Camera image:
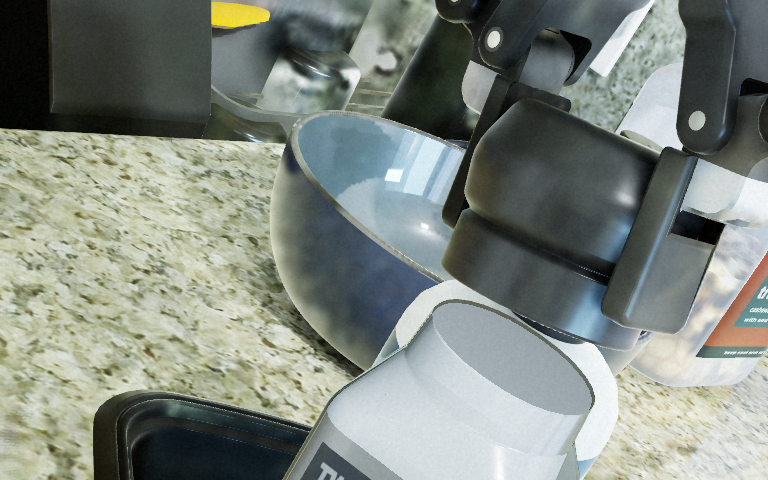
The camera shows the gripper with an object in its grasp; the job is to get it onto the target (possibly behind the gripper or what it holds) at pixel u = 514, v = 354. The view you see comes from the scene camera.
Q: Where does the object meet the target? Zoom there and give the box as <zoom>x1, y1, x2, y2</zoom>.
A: <zoom>280, 30, 730, 480</zoom>
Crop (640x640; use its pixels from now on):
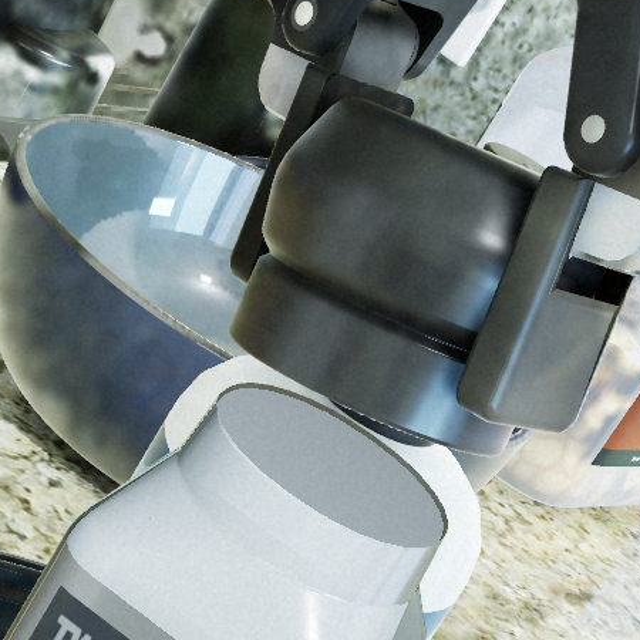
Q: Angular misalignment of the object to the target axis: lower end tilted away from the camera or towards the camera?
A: Towards
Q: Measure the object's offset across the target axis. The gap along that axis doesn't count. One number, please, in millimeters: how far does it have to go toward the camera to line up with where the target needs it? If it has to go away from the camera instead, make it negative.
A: +5.7 mm
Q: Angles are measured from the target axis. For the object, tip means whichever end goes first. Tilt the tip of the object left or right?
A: Left
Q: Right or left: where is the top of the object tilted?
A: left
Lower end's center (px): (362, 393)
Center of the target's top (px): (333, 461)
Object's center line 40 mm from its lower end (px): (467, 160)
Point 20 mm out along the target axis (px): (398, 359)
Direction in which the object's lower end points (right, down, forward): [-0.39, 0.91, 0.14]
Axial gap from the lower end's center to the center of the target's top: 10.2 mm
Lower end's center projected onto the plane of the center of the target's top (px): (330, 444)
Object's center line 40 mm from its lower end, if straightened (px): (495, 182)
